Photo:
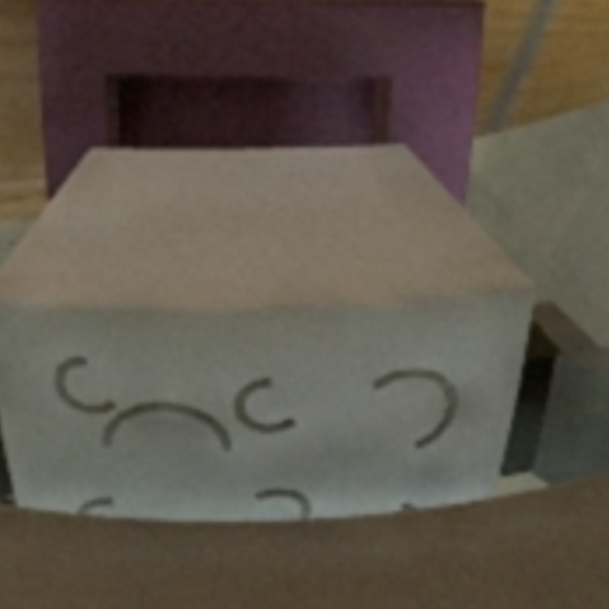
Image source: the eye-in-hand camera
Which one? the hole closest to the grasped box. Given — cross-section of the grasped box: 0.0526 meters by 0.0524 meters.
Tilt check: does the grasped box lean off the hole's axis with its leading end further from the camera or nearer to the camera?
further
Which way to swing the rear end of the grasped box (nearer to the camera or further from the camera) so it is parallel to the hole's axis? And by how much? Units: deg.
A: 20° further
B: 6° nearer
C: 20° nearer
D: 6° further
D
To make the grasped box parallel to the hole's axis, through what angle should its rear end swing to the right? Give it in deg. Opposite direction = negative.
0
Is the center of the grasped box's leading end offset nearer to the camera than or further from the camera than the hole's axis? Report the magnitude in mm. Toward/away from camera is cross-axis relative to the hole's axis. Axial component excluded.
further, 4 mm
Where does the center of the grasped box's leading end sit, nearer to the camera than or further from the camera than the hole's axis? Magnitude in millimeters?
further, 4 mm
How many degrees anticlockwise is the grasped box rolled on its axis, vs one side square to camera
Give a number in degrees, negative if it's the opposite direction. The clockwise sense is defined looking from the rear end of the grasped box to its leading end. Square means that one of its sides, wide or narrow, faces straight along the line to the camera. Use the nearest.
-2
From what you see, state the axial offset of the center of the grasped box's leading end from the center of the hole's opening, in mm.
24 mm
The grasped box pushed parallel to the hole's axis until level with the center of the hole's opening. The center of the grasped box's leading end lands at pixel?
(245, 226)
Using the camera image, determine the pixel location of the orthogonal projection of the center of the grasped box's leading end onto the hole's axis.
(249, 270)
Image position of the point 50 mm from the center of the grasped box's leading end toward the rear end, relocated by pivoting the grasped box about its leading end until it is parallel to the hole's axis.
(258, 517)
